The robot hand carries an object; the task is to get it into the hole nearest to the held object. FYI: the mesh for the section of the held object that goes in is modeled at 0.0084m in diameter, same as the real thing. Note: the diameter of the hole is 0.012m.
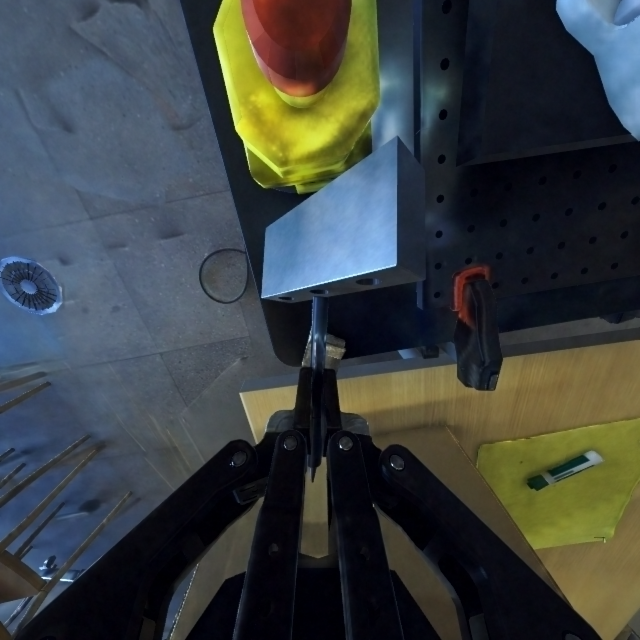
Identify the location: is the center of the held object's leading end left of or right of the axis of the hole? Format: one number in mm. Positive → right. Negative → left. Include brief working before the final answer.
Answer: Leading end at (320, 296), hole at (319, 291)
Gap along the axis ≈ 4.4 mm
Pushed straight in, it lands at (321, 288)
Its miss has a component of 1.3 px right
Scale that way ≈ 1.79 px/mm
Offset = 1.3 / 1.79 = 0.7 mm
Answer: +0.7
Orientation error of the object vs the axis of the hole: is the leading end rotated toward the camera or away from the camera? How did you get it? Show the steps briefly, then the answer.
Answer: If it were straight, the object would be seen about 79° from end-on
It's seen about 92° from end-on
Its rear end leans 92 - 79 = 13° away from the camera, so its leading end points toward the camera
Answer: toward
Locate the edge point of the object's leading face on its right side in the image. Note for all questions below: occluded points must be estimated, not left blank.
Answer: (328, 297)
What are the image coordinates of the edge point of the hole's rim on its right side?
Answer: (330, 292)
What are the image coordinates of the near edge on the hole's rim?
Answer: (319, 289)
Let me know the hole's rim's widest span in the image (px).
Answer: 21 px
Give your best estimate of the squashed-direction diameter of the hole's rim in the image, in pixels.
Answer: 5 px
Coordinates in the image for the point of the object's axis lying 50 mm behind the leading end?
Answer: (316, 384)
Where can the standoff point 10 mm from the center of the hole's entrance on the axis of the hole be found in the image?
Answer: (319, 309)
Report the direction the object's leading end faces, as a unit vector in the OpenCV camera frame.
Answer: [0.05, -0.99, -0.14]
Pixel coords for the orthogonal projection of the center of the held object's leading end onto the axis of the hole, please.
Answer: (319, 299)
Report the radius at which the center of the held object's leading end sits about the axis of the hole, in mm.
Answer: 8.0 mm
